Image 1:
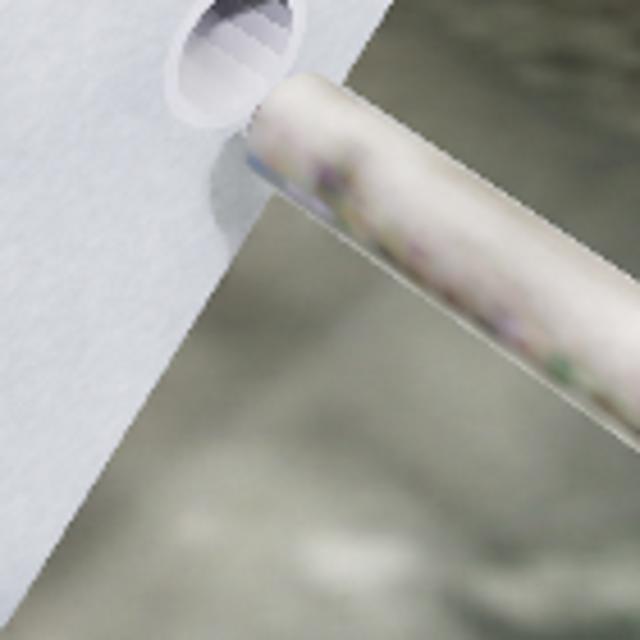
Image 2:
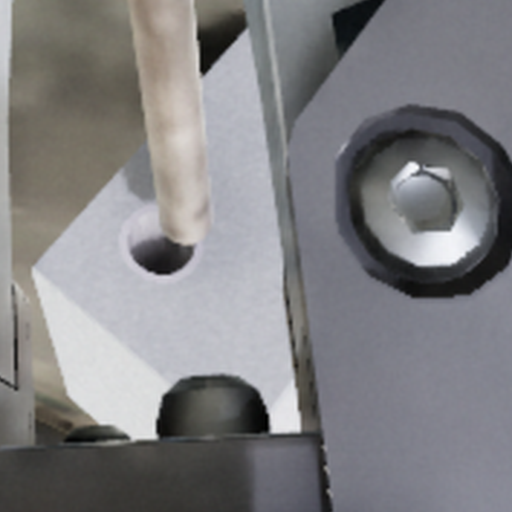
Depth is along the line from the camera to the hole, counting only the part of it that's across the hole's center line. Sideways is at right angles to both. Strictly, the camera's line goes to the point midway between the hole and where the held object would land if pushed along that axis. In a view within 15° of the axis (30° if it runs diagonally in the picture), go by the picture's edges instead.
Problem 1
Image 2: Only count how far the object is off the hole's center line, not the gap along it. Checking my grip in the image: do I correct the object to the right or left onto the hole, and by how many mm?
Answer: Left, 3.9 mm
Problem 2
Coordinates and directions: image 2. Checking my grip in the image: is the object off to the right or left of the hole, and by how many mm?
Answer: Right, 3.9 mm
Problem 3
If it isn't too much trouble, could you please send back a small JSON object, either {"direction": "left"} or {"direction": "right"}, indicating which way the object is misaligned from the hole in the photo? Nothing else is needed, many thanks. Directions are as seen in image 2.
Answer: {"direction": "right"}
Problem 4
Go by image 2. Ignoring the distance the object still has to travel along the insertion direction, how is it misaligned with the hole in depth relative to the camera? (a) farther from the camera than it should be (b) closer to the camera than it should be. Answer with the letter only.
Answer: b
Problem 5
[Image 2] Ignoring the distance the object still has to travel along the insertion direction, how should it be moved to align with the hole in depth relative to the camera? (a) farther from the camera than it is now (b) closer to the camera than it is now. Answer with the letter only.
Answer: a
